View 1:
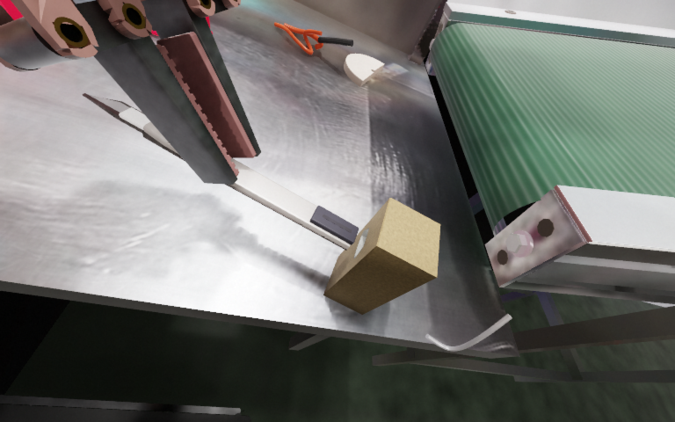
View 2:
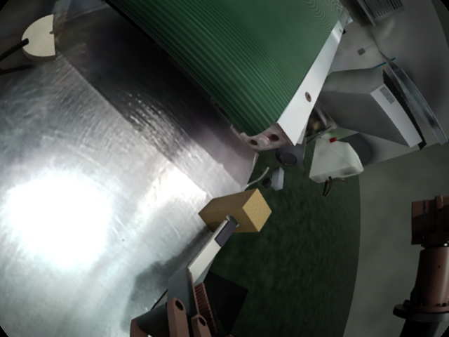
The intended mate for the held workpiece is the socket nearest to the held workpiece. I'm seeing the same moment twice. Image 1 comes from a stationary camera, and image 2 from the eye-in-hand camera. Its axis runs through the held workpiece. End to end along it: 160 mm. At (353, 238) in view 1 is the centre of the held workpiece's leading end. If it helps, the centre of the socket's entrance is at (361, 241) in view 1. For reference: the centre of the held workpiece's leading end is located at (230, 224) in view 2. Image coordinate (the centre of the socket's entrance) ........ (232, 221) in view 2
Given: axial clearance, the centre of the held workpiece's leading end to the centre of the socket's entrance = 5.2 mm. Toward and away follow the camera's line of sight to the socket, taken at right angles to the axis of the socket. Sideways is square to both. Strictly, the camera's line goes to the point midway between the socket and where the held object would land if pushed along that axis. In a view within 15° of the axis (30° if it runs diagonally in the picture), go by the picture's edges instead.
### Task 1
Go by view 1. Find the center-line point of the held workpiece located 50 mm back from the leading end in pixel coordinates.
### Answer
(278, 195)
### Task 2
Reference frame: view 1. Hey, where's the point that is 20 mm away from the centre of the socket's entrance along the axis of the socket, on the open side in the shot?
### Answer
(332, 226)
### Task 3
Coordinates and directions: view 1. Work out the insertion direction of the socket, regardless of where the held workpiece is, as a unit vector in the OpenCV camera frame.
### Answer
[0.88, 0.47, 0.07]
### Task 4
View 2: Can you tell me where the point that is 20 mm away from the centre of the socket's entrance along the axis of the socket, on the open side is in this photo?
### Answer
(222, 233)
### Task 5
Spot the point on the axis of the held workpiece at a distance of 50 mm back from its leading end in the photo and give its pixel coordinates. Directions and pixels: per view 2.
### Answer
(203, 259)
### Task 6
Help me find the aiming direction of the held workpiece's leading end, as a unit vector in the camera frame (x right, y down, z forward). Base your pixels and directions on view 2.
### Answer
[0.51, -0.50, 0.70]
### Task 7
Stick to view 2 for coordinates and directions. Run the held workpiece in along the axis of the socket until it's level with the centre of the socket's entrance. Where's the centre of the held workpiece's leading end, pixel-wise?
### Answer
(232, 221)
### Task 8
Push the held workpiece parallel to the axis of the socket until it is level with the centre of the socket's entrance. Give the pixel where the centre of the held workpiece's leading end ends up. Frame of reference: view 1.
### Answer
(361, 242)
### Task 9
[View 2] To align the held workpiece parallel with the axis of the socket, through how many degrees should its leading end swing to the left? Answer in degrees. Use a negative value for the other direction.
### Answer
-2
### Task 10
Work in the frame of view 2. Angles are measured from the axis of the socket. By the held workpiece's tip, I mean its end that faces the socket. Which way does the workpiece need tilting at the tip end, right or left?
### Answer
Right
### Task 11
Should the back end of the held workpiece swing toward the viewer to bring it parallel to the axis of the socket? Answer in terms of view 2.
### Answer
no
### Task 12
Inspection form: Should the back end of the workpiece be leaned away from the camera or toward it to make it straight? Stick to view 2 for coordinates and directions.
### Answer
The back end should be leaned 3° away from the camera.
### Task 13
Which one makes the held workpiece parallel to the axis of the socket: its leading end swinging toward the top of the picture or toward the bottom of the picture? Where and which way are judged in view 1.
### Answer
up
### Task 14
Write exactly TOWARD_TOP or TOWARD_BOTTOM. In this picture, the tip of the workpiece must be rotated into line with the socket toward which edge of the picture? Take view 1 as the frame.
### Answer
TOWARD_TOP
